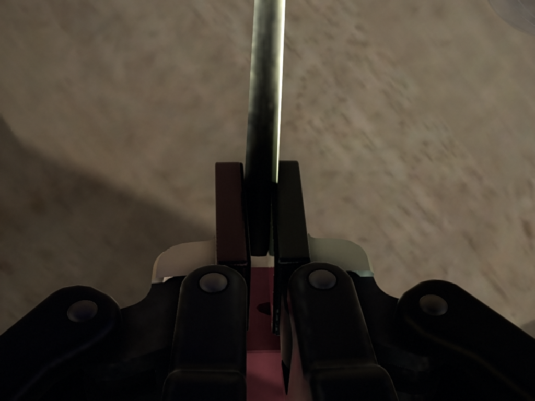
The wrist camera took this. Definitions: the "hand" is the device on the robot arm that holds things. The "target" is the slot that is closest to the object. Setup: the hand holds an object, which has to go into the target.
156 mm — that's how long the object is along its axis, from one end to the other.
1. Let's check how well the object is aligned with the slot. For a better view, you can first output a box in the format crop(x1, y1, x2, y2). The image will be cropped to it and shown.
crop(150, 110, 410, 370)
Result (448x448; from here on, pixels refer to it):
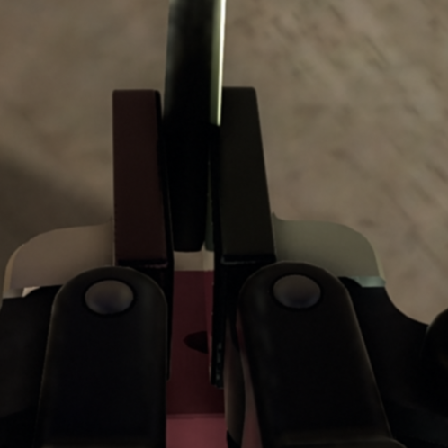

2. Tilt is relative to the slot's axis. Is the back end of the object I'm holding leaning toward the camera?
Yes.

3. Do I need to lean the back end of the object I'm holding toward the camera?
No.

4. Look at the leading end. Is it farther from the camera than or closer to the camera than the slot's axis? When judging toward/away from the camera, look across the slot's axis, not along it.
closer

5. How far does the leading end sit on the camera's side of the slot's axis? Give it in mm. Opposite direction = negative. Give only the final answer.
3

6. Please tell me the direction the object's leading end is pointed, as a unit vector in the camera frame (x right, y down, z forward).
[-0.05, 0.82, 0.57]

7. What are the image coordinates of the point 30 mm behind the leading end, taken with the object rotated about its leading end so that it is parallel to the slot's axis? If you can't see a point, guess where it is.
(194, 49)

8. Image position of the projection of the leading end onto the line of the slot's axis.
(230, 242)

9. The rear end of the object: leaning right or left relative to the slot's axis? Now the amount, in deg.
0°

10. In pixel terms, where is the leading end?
(185, 250)

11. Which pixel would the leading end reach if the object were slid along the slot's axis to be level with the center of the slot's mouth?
(180, 352)

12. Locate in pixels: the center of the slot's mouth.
(223, 343)

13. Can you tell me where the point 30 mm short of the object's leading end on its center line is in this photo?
(194, 61)
